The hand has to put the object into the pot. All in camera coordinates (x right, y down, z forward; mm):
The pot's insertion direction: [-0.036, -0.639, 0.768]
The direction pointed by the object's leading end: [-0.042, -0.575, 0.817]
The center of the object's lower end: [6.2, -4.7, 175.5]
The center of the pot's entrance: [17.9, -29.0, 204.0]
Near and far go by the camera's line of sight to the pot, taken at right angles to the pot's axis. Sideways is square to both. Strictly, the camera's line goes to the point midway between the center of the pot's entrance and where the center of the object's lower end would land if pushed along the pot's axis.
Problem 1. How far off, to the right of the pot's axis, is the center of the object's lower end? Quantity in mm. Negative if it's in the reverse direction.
-12.9

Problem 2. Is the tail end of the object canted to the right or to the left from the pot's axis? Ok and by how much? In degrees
right, 1.1°

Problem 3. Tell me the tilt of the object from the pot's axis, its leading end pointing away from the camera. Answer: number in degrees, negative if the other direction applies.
4.5
